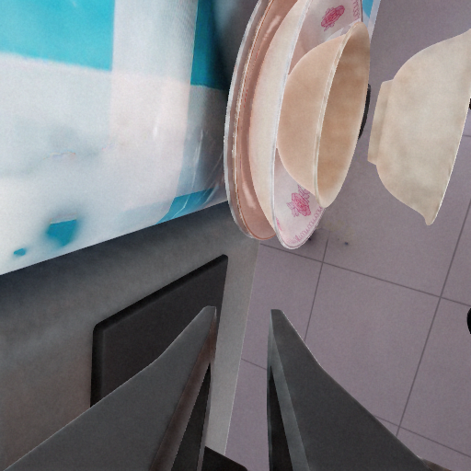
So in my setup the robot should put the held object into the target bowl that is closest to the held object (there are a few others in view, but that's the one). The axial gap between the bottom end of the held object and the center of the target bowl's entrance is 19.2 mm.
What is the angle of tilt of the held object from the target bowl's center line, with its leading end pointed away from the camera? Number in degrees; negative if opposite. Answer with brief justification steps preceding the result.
If it were straight, the held object would be seen about 82° from end-on
It's seen about 86° from end-on
Its rear end leans 86 - 82 = 4° away from the camera, so its leading end points towards the camera
Answer: -4
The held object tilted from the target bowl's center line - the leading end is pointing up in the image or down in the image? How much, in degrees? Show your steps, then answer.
Leading end at (375, 122)
30 mm back along its center line: (426, 127)
If it were straight, that would be at (426, 130)
The difference has a component of 2.4 px up in the image
At about 1.76 px/mm, that's 2.4 / 1.76 = 1.4 mm
Its rear end leans asin(1.4 / 30) = 3° that way, so its leading end points down in the image
Answer: Down, 3 degrees
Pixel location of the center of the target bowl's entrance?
(345, 119)
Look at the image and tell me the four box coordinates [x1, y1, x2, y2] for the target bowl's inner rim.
[317, 28, 368, 200]
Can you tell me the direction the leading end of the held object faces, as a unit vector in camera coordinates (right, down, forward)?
[-0.92, -0.19, 0.33]
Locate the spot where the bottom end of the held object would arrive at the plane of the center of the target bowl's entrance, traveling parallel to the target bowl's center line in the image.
(345, 118)
